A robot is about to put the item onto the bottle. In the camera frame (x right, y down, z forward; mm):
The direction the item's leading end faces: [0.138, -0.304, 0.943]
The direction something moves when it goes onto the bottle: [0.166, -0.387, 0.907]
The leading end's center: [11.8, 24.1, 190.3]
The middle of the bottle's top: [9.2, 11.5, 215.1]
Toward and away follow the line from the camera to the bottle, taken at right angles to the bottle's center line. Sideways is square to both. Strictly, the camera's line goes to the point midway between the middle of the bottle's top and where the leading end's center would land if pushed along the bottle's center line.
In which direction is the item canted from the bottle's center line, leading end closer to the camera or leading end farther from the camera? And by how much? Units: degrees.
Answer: farther, 5°
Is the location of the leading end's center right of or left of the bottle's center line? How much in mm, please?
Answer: right, 7.4 mm
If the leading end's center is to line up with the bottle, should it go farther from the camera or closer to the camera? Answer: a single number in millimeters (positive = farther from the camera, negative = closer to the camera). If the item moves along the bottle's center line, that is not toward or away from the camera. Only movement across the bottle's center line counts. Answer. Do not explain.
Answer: -0.5
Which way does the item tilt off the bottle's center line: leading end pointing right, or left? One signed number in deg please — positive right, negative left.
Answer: -1
